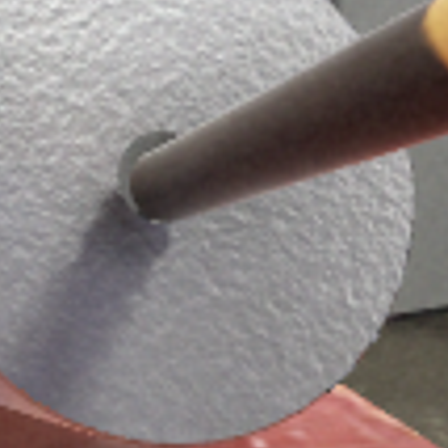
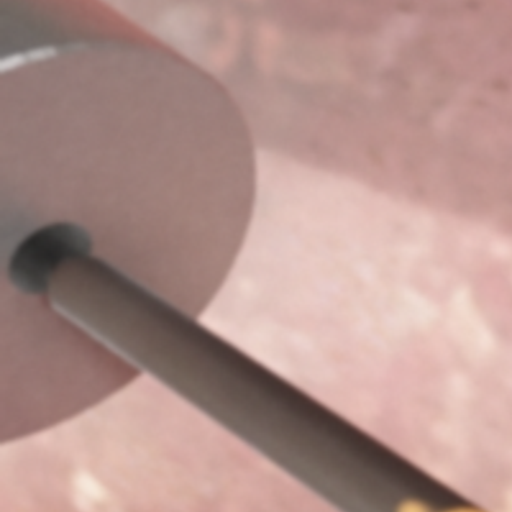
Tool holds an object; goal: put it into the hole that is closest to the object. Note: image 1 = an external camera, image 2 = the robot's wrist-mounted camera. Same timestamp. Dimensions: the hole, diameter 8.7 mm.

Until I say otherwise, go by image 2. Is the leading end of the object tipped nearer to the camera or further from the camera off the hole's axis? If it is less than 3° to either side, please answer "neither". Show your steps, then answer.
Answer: If it were straight, the object would be seen about 54° from end-on
It's seen about 48° from end-on
Its tail end leans 54 - 48 = 6° nearer to the camera, so its leading end points further from the camera
=> further
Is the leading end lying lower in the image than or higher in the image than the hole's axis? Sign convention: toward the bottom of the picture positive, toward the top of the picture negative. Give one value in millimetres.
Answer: +0.4
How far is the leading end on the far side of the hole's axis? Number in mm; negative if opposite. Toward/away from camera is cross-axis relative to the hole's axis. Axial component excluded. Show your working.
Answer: Image 2: leading end at (67, 275), hole at (51, 258)
Image 1: leading end at (156, 190), hole at (163, 177)
Let g be the gap along the axis, d the offset away from image 2's camera, and s the offset downward in image 2
s ≈ 0.4 mm
In image 2 it looks 2.0 mm out along the axis: 0.81 g + 0.59 d = 2.0
In image 1 it looks -0.9 mm out along the axis: 0.35 g - 0.59 d - 0.73 s = -0.9
Solving: g = 1.2 mm, d = 1.7 mm
=> +1.7
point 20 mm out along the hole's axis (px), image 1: (251, 159)
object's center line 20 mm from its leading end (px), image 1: (253, 148)
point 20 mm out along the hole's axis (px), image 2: (213, 369)
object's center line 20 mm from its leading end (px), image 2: (215, 377)
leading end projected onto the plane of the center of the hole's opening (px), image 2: (58, 268)
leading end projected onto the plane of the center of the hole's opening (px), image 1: (152, 191)
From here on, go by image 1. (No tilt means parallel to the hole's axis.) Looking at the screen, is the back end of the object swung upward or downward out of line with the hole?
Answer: upward
